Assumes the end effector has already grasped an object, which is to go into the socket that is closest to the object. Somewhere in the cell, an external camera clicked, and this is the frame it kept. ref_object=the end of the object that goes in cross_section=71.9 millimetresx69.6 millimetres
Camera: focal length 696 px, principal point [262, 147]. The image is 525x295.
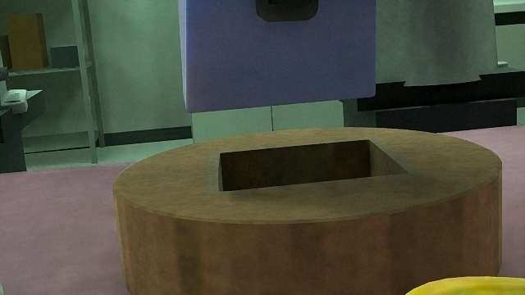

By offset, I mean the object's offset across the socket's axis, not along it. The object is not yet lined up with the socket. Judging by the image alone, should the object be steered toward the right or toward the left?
Toward the right
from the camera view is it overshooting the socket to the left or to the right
to the left
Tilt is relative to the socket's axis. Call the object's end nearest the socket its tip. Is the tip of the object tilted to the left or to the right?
The tip is tilted to the left.
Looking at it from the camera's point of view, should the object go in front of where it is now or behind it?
behind
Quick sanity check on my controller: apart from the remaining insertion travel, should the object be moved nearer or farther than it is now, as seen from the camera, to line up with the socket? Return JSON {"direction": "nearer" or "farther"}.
{"direction": "farther"}
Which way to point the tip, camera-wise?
Toward the camera.
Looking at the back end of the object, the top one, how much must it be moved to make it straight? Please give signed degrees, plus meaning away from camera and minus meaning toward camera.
+5°
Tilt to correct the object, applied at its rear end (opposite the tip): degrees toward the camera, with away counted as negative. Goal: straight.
-5°
